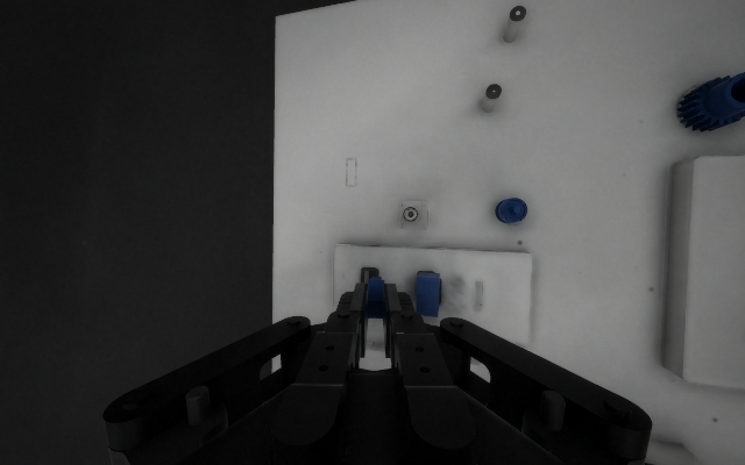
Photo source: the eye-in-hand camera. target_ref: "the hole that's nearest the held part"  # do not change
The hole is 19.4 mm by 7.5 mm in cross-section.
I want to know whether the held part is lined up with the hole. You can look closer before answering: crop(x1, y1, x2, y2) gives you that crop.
crop(310, 220, 430, 340)
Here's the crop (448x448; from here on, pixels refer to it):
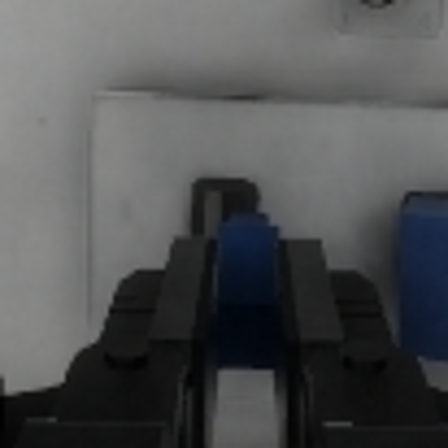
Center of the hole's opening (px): (224, 248)
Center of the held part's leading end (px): (246, 265)
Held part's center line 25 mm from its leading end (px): (246, 330)
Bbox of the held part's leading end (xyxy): [225, 211, 268, 317]
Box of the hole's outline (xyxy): [201, 189, 246, 307]
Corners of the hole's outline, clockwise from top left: (203, 189), (246, 192), (244, 307), (201, 303)
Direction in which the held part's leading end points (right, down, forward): [0.01, -0.17, 0.99]
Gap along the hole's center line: 3 mm
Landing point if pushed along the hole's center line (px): (251, 260)
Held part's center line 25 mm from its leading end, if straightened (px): (202, 304)
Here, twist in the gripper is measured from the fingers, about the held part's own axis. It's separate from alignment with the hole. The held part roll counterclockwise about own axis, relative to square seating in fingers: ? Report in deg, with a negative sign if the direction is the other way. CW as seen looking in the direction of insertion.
-2
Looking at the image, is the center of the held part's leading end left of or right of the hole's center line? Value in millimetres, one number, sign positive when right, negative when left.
5
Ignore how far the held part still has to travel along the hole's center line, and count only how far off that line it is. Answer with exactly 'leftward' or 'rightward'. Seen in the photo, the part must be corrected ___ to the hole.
leftward
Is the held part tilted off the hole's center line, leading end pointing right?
No
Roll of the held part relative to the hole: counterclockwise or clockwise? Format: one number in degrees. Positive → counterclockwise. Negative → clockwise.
-2
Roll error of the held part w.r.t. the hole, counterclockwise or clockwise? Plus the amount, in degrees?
Clockwise, 2 degrees
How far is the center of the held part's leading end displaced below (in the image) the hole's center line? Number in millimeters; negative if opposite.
2
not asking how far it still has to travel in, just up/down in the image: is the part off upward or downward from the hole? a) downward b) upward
a
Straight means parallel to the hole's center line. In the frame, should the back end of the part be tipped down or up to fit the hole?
up
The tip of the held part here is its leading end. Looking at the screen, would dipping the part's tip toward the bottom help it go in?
Yes
